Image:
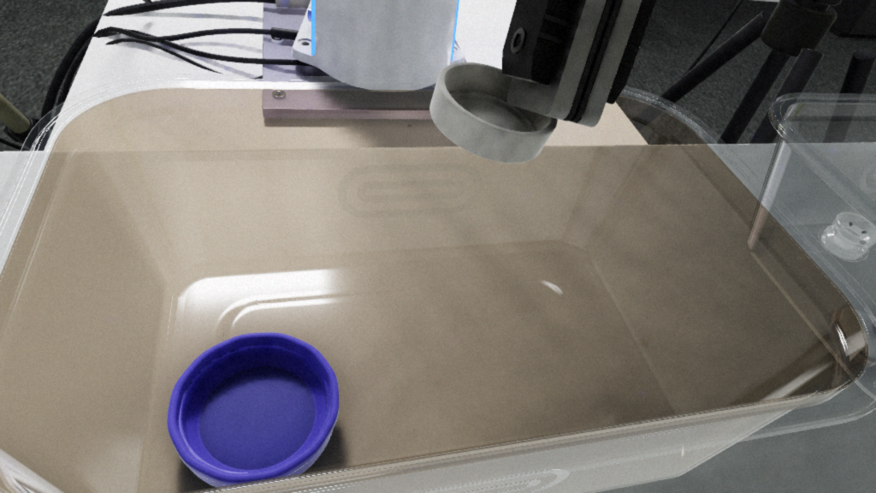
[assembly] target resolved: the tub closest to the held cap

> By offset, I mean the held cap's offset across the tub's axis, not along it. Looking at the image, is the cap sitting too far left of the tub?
No
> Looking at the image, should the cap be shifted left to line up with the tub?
Yes
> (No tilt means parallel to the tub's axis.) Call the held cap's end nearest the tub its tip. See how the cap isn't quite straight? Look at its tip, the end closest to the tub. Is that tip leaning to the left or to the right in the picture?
Left
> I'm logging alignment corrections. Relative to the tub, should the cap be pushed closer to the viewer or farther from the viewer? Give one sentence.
It should be pushed closer to the viewer.
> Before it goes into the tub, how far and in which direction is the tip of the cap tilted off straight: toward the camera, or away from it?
2° toward the camera
